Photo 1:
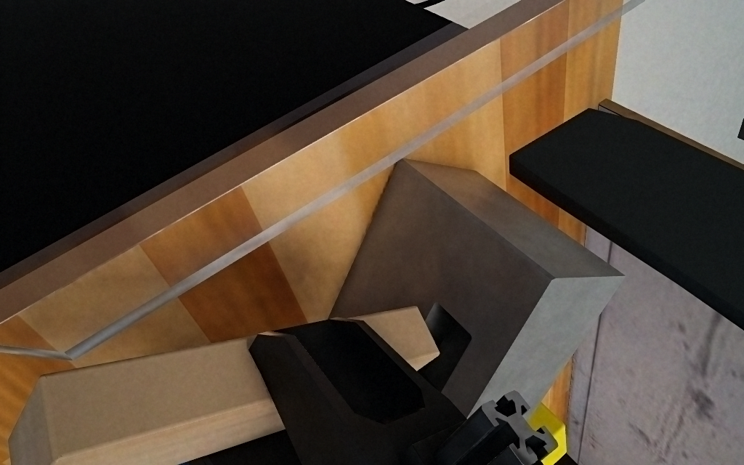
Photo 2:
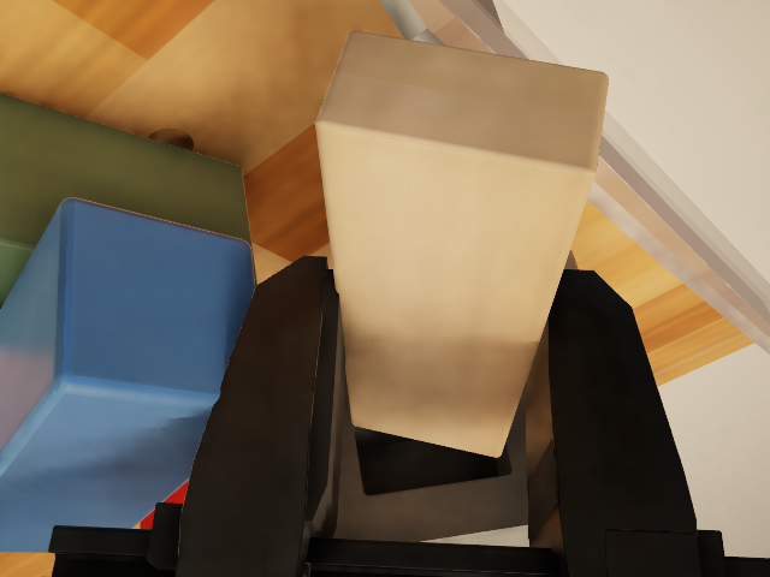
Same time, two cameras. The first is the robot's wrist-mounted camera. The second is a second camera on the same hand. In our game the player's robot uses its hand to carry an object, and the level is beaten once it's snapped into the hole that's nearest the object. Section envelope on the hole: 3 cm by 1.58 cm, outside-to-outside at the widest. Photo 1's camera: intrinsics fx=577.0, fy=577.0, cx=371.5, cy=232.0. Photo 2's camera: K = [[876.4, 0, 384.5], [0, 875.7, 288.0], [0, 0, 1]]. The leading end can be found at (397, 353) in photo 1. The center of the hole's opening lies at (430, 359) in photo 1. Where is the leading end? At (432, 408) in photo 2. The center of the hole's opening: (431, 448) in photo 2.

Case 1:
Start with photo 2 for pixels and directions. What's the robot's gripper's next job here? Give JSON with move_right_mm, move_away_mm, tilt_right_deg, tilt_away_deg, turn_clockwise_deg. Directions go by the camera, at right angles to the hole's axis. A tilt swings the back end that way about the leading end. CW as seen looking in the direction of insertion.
{"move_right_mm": 1.1, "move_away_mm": -3.9, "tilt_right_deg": 1, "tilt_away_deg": 2, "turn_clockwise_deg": -23}
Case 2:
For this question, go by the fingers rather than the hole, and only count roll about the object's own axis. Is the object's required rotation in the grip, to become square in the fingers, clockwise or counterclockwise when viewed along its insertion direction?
Counterclockwise
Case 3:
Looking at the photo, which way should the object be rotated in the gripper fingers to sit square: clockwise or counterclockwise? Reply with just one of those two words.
counterclockwise
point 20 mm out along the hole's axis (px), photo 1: (378, 368)
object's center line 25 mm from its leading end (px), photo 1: (326, 368)
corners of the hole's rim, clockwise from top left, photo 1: (435, 300), (472, 337), (425, 418), (393, 379)
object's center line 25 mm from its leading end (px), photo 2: (439, 350)
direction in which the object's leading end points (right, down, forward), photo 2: [0.00, 0.52, 0.86]
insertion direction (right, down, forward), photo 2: [-0.02, 0.55, 0.84]
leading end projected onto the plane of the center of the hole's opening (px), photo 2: (429, 430)
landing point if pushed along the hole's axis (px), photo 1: (422, 349)
